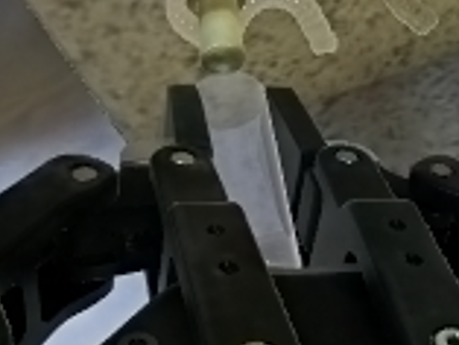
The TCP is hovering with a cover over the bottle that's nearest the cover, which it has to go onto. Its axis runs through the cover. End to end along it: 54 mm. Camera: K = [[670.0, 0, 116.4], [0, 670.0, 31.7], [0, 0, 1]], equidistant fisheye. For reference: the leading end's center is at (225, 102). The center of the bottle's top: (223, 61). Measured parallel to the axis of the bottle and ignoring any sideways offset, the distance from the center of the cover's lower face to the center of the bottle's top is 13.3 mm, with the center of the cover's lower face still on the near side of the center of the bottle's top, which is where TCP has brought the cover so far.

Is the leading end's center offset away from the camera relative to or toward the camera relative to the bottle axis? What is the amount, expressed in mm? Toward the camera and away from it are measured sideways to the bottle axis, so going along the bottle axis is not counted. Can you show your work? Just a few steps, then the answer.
Leading end at (225, 102), bottle at (223, 61)
Gap along the axis ≈ 13.3 mm
Pushed straight on, it lands at (222, 67)
Its miss has a component of 5.2 px away from the camera
Scale that way ≈ 2.73 px/mm
Offset = 5.2 / 2.73 = 1.9 mm
Answer: away, 1.9 mm
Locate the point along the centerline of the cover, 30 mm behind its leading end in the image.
(240, 193)
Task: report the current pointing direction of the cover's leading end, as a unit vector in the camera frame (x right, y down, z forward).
[0.00, -0.61, 0.79]
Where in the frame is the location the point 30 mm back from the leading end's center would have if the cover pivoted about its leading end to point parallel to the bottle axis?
(232, 195)
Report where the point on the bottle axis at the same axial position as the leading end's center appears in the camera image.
(226, 96)
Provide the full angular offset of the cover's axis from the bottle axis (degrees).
4°
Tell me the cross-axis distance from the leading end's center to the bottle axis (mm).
1.9 mm
